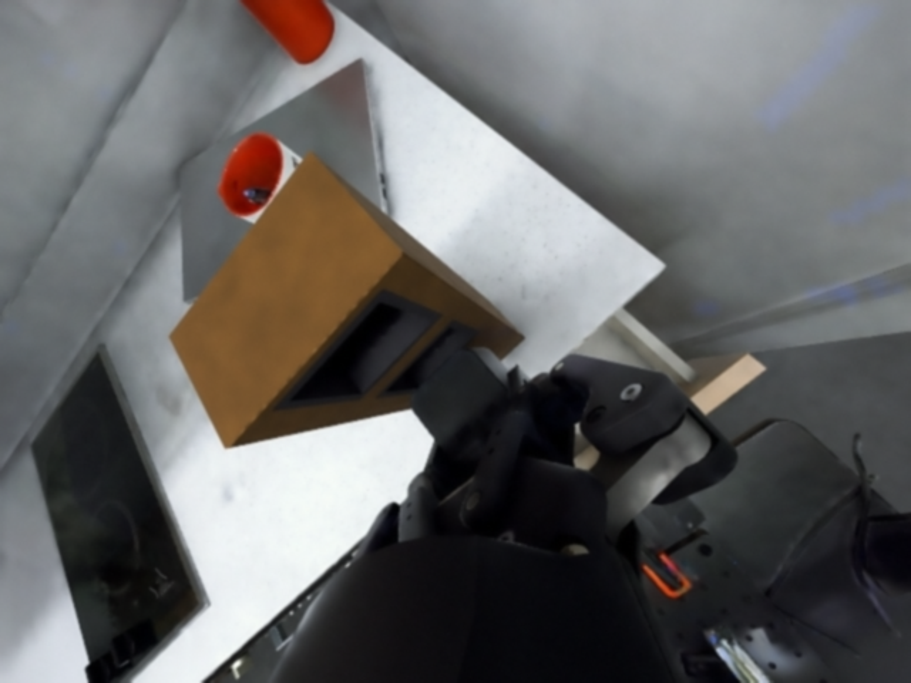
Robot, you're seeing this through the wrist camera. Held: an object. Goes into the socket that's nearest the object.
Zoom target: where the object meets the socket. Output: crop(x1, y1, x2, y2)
crop(330, 280, 510, 460)
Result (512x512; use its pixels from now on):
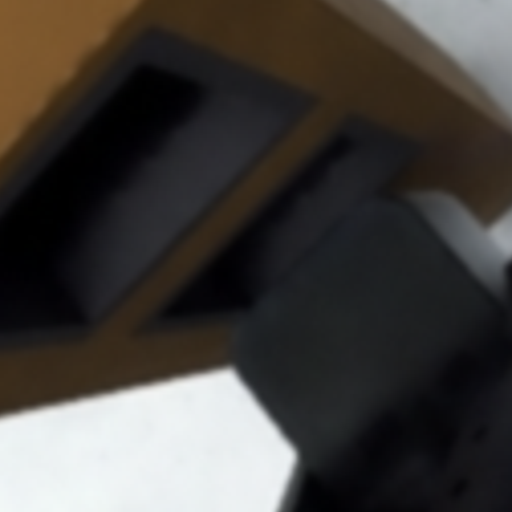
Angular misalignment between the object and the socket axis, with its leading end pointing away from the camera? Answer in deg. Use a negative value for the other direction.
-4
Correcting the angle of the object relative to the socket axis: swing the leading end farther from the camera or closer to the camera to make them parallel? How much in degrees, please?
4° farther
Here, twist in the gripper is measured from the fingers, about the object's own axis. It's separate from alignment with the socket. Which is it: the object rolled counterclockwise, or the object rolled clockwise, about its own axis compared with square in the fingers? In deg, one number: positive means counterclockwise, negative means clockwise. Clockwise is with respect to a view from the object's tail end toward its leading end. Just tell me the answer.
0
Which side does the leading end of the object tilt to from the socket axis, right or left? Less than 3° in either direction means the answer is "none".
none
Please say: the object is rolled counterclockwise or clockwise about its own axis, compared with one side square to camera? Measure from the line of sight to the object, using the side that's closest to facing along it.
Counterclockwise
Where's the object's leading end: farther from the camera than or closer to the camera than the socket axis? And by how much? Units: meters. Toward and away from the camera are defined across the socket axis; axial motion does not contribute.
Unclear from this view: somewhere between 0.0040 m farther and 0.0160 m farther. A closer look or another angle would help.
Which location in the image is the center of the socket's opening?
(292, 232)
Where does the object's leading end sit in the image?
(332, 252)
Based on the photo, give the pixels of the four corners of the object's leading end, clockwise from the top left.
(223, 328), (370, 186), (426, 187), (302, 303)
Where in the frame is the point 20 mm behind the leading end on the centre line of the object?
(395, 327)
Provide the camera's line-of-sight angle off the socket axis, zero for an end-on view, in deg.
72
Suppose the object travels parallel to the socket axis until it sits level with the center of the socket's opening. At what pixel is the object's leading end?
(313, 229)
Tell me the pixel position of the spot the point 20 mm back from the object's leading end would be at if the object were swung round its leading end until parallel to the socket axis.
(394, 326)
